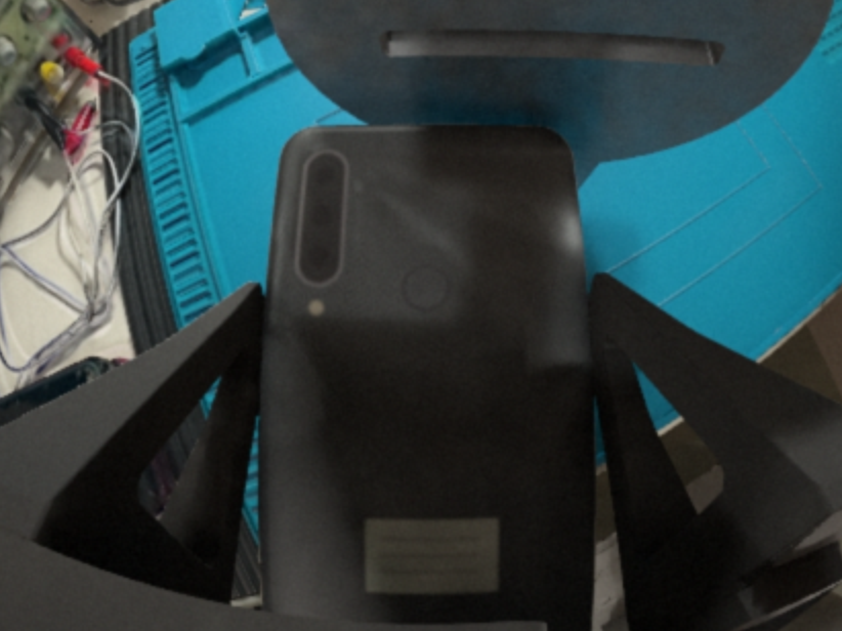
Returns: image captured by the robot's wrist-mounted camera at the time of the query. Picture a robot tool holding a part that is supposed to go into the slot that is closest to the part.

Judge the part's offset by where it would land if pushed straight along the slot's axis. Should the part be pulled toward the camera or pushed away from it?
pulled
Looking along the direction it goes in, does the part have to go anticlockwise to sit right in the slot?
Yes
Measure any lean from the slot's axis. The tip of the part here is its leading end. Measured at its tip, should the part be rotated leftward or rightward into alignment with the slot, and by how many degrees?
Rightward, 5°
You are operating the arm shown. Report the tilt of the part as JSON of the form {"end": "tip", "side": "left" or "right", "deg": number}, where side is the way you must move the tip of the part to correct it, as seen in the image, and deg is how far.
{"end": "tip", "side": "right", "deg": 5}
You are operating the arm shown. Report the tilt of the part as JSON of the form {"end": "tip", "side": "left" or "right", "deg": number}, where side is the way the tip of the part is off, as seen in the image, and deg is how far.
{"end": "tip", "side": "left", "deg": 5}
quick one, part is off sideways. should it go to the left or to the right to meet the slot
to the right
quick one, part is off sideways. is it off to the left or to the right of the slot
to the left
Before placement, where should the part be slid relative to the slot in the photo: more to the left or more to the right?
It should be slid more to the right.
